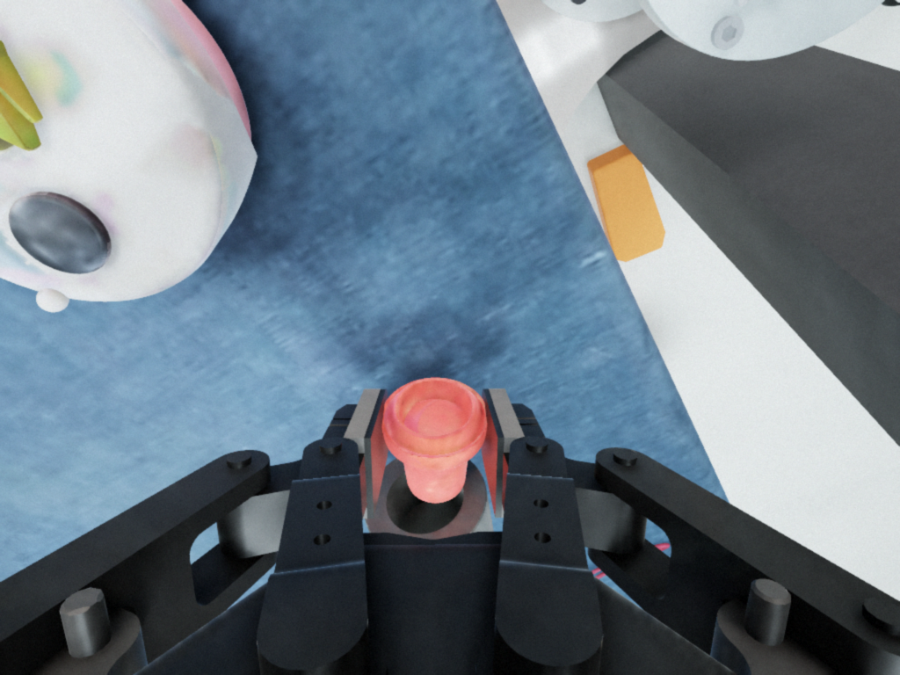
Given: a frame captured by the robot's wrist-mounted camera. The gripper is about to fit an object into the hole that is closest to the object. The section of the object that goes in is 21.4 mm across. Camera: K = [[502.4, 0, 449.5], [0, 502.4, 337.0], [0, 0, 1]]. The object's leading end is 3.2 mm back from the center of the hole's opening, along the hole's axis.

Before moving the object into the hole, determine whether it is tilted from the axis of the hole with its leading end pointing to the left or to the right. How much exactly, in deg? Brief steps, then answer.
Leading end at (436, 480)
30 mm back along its center line: (434, 419)
If it were straight, that would be at (419, 420)
The difference has a component of 15.0 px to the right
At about 3.43 px/mm, that's 15.0 / 3.43 = 4.4 mm
Its tail end leans asin(4.4 / 30) = 8° that way, so its leading end points to the left
=> 8° left
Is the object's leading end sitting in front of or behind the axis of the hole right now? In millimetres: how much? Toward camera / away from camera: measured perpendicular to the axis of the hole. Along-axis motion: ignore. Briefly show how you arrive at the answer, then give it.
Leading end at (436, 480), hole at (424, 497)
Gap along the axis ≈ 3.2 mm
Pushed straight in, it lands at (437, 486)
Its miss has a component of 6.3 px away from the viewer
Scale that way ≈ 2.56 px/mm
Offset = 6.3 / 2.56 = 2.5 mm
=> 2.5 mm behind
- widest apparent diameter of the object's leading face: 57 px
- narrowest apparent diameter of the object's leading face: 48 px
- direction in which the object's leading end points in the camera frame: [0.00, 0.78, 0.63]
